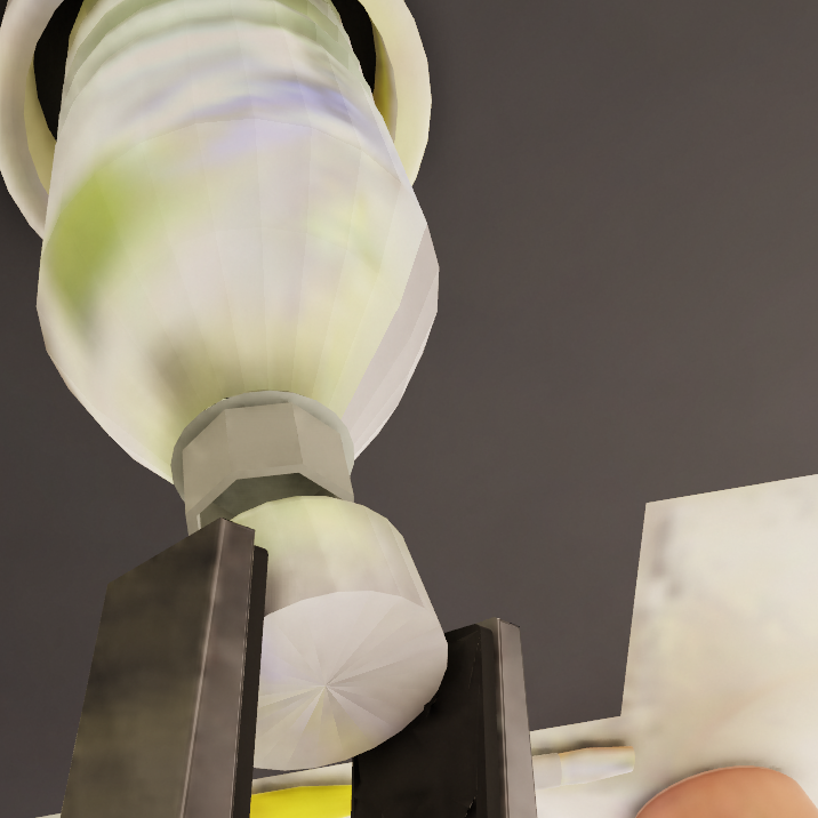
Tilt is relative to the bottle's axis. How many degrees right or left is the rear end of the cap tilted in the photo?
8° right.

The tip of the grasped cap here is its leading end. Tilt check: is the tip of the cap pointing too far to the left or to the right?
left

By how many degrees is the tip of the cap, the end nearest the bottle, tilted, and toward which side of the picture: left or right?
8° to the left

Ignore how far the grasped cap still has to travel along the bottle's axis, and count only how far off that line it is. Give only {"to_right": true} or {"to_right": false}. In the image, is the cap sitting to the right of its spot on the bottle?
{"to_right": true}

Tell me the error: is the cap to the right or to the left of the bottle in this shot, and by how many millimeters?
To the right, 1.3 millimeters

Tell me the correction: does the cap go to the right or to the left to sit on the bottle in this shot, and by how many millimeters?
To the left, 1.3 millimeters

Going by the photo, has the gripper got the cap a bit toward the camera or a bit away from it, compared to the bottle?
A bit toward the camera, 5.3 mm.

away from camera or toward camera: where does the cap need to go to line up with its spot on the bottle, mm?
away from camera, 5.3 mm
